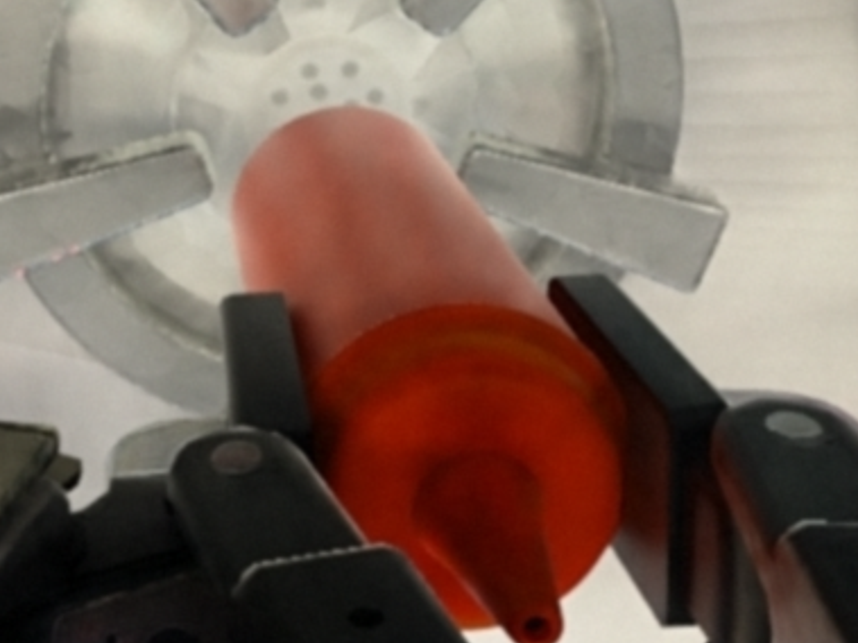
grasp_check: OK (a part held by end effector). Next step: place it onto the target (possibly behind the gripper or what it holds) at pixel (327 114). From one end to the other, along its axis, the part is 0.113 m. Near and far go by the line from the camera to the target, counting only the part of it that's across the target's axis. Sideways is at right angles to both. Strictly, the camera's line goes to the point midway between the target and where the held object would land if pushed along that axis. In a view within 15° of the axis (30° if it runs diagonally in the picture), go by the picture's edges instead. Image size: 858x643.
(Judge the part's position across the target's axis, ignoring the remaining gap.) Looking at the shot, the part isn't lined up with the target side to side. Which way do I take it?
Right
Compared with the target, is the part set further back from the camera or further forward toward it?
Further back
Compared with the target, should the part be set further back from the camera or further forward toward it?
Further forward
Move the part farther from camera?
No
